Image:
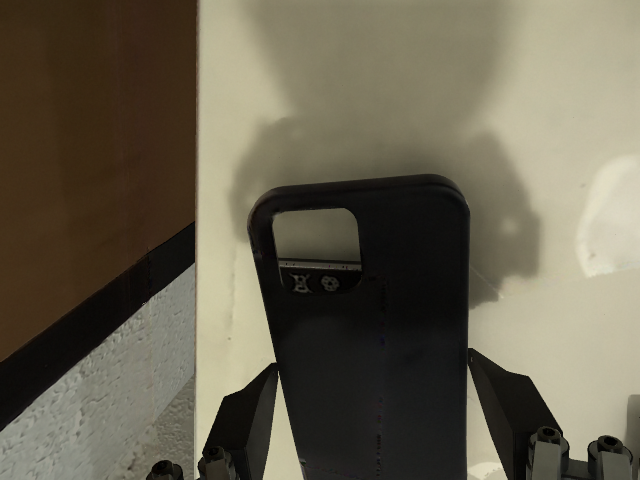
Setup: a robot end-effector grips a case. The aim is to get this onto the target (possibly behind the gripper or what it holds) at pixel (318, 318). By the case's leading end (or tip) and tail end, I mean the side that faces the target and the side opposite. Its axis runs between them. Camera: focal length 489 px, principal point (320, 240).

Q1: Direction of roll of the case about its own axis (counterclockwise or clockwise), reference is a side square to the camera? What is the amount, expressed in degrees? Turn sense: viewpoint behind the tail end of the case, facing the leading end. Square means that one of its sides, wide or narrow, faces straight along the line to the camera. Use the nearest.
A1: counterclockwise, 2°
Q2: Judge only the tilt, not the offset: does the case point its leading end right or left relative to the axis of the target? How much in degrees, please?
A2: left, 16°
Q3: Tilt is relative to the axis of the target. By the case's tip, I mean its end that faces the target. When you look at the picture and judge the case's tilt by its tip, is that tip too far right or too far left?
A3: The tip is too far left.
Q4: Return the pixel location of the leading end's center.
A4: (371, 356)
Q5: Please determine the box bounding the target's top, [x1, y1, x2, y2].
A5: [258, 263, 378, 372]
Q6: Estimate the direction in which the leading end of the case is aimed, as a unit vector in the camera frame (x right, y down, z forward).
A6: [0.05, -0.48, 0.87]
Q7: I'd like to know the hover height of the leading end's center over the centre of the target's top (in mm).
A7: 17 mm
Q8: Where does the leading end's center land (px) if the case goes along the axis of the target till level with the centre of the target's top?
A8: (380, 332)
